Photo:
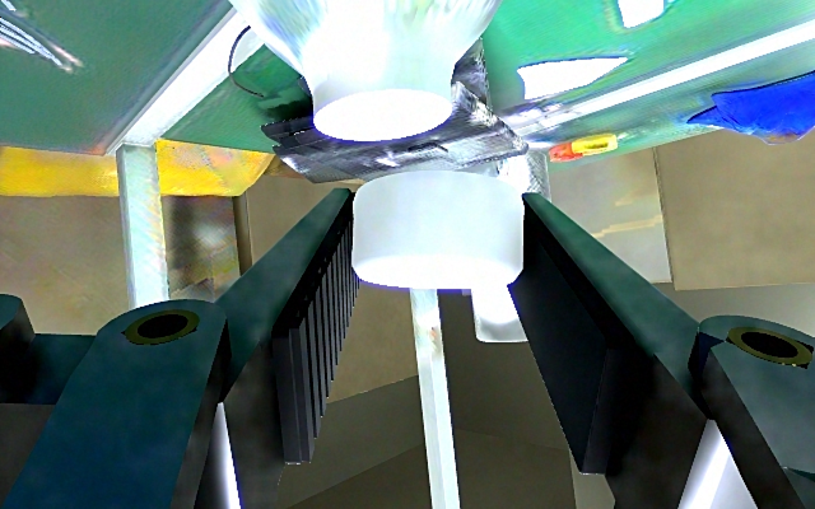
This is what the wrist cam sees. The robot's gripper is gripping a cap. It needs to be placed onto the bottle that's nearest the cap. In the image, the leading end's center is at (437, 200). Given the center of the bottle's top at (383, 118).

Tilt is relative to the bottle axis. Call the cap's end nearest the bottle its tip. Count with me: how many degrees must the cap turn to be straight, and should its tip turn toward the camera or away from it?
8.3 degrees, toward the camera.
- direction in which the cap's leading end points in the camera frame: [0.03, -0.98, 0.19]
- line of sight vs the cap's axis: 72.0°
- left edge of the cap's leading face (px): (354, 199)
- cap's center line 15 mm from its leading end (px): (436, 269)
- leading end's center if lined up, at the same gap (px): (393, 206)
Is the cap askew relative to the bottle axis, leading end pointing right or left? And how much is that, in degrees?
right, 7.7°
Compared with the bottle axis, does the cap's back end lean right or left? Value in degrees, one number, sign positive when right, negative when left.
-7.7
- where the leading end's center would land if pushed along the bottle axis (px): (427, 112)
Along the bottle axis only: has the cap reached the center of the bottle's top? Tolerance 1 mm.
no
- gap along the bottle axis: 19 mm
